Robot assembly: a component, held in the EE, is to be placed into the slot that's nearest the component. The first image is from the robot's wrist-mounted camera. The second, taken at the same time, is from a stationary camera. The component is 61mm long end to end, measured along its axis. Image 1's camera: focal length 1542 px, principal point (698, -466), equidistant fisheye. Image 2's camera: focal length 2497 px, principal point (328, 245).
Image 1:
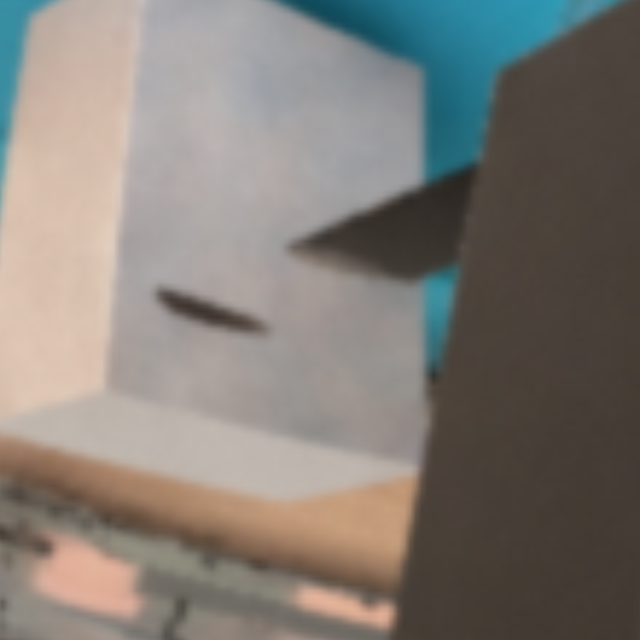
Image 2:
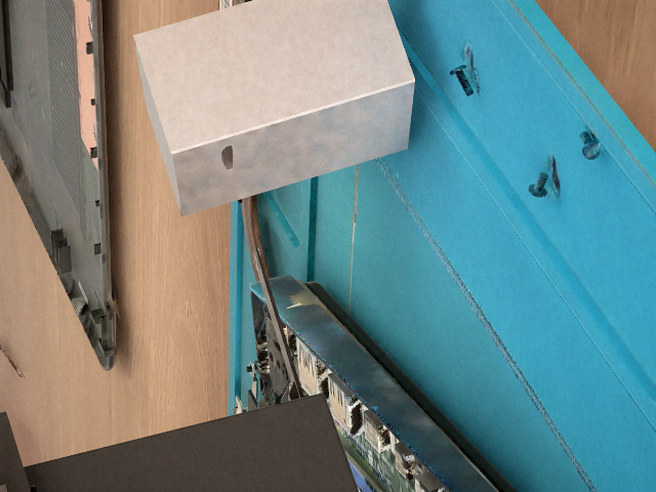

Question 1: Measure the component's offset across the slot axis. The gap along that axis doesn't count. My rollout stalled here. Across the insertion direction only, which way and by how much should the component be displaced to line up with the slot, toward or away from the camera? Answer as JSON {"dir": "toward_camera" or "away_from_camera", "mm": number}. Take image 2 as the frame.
{"dir": "away_from_camera", "mm": 2}
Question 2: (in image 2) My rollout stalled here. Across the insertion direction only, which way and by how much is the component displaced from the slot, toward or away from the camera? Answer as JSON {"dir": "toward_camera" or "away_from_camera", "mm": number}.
{"dir": "toward_camera", "mm": 2}
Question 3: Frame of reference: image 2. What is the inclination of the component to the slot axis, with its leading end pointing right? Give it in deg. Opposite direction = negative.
1
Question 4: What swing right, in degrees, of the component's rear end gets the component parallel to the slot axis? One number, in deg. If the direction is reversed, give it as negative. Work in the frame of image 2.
1
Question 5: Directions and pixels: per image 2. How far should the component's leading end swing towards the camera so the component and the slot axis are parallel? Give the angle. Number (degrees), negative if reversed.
5
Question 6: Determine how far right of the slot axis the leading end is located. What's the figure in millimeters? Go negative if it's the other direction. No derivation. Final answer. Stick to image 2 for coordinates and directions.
-1
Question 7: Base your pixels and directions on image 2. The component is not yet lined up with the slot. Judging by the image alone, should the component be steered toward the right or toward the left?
Toward the right
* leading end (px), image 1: (342, 269)
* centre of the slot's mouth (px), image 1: (214, 315)
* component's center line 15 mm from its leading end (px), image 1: (432, 233)
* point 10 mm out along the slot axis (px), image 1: (267, 297)
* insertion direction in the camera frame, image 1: [-0.77, 0.52, 0.38]
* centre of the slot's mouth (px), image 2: (227, 158)
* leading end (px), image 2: (256, 257)
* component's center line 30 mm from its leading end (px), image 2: (292, 378)
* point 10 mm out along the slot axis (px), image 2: (240, 197)
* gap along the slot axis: 25 mm
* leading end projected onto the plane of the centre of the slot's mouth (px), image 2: (223, 156)
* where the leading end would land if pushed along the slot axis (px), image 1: (201, 318)
